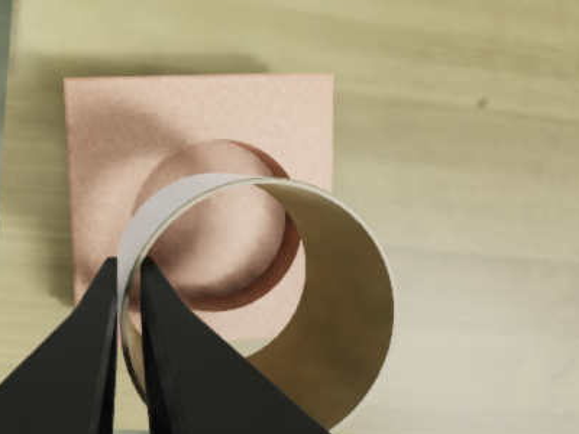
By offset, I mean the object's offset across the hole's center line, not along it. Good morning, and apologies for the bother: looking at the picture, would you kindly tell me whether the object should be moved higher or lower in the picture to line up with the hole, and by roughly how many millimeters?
Higher, by 13.5 mm

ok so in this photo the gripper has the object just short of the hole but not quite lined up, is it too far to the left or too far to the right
too far to the left

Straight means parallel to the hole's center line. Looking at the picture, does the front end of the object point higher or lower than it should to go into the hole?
lower

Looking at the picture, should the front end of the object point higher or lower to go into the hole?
higher
